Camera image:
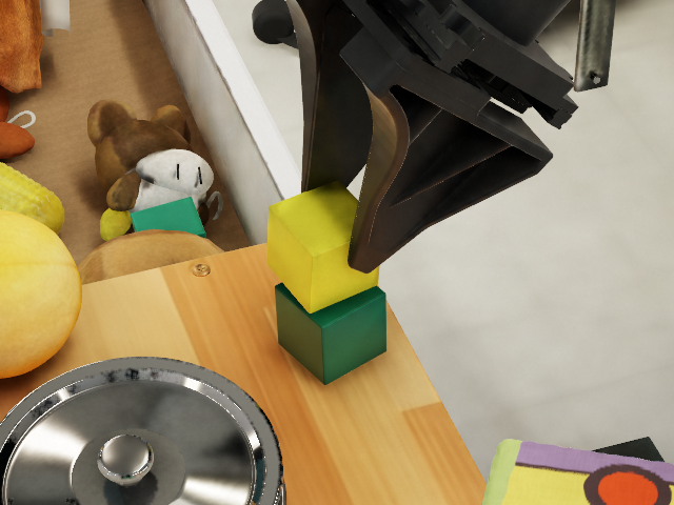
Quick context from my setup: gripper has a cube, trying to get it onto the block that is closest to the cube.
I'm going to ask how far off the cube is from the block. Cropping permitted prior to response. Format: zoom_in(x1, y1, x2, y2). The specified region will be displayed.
zoom_in(210, 140, 460, 390)
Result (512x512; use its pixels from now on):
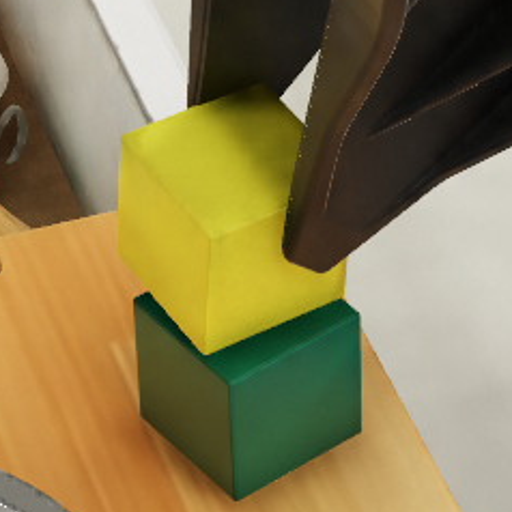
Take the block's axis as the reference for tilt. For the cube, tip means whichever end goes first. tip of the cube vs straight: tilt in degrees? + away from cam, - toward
+3.2°
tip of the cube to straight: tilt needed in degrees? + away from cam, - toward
-3.2°
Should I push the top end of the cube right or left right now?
Left
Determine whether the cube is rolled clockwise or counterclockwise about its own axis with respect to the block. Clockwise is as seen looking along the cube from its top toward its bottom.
Clockwise
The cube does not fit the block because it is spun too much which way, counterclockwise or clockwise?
clockwise
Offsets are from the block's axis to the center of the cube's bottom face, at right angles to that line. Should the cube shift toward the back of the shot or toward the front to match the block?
Toward the front
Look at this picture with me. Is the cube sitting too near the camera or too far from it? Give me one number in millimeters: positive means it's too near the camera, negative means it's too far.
-5.6 mm
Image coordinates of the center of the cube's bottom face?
(230, 275)
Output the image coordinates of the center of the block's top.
(245, 304)
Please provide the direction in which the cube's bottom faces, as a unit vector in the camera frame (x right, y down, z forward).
[-0.05, 0.72, 0.69]
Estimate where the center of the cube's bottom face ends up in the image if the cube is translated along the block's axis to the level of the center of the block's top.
(230, 284)
